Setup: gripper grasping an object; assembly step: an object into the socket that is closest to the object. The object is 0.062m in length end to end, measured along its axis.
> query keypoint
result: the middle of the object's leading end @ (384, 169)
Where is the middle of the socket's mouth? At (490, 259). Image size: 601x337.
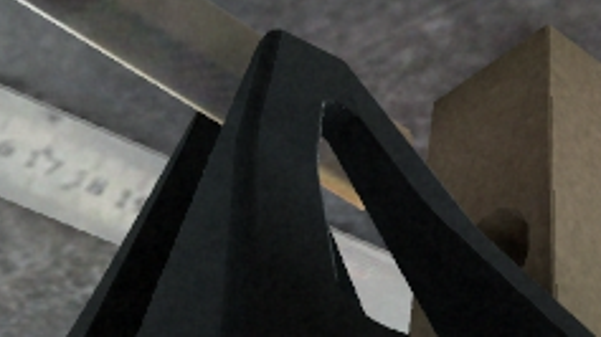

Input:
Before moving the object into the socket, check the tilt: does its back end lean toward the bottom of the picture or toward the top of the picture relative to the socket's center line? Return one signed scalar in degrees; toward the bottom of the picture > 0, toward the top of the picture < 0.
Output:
+1

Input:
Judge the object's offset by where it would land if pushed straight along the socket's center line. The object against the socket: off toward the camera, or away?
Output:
away

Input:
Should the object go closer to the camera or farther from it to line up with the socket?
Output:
Closer

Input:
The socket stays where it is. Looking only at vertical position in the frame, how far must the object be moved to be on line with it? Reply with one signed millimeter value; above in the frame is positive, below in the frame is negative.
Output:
-2.8 mm
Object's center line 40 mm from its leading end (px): (168, 34)
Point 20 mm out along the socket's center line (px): (388, 194)
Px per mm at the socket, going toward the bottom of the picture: 6.9
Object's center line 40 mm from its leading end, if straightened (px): (170, 31)
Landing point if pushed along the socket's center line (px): (469, 223)
